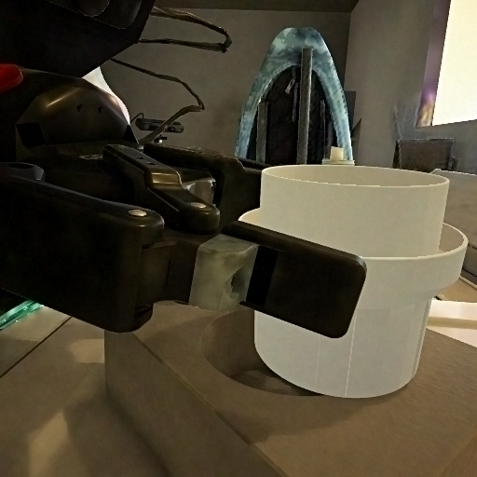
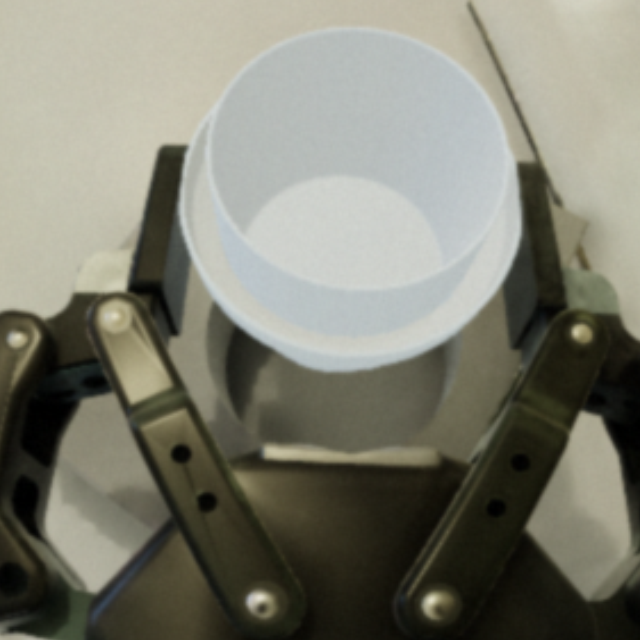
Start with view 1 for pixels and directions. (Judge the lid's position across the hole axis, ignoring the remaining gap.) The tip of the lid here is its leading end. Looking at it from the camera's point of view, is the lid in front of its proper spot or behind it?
front
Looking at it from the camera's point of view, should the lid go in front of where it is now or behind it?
behind
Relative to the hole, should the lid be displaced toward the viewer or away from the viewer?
Away from the viewer
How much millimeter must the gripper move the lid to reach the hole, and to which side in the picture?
17.7 mm to the left
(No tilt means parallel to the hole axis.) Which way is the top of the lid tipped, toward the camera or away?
toward
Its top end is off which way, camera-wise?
Toward the camera.
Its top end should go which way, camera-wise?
Away from the camera.
